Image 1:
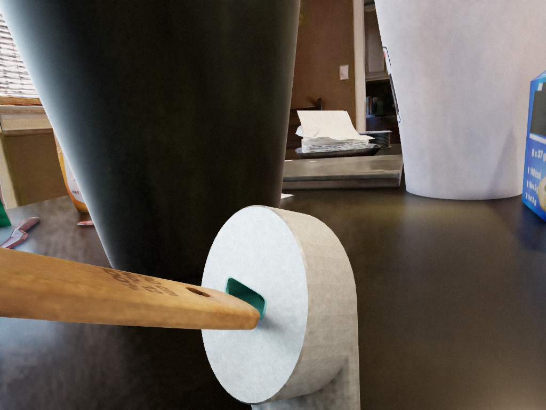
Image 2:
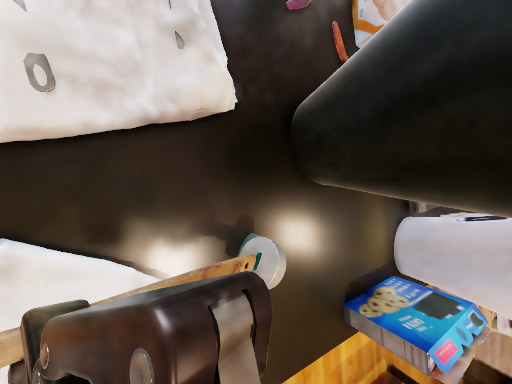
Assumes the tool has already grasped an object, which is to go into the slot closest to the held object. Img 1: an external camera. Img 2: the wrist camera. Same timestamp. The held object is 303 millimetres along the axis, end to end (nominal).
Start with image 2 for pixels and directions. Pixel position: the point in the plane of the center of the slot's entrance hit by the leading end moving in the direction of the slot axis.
(254,261)

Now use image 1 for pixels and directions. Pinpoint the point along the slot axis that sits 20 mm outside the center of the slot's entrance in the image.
(186,297)

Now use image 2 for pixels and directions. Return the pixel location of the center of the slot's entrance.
(256,261)

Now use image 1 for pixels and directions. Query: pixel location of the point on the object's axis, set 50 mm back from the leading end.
(91,288)

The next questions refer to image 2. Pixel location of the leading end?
(253,261)

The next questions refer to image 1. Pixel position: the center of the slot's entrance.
(243,298)

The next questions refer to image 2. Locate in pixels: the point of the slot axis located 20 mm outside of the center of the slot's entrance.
(246,258)

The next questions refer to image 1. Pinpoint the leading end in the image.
(239,310)

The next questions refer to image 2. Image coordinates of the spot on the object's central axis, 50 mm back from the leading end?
(228,270)

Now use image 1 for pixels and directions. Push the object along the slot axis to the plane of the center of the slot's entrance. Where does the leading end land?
(244,310)

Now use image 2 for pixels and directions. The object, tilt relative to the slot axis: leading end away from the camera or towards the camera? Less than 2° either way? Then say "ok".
Away

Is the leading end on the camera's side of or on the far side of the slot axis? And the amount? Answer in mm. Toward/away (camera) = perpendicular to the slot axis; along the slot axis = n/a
Far side, 4 mm

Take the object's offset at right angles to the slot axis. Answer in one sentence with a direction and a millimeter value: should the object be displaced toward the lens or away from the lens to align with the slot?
It should be displaced 4 mm toward the lens.
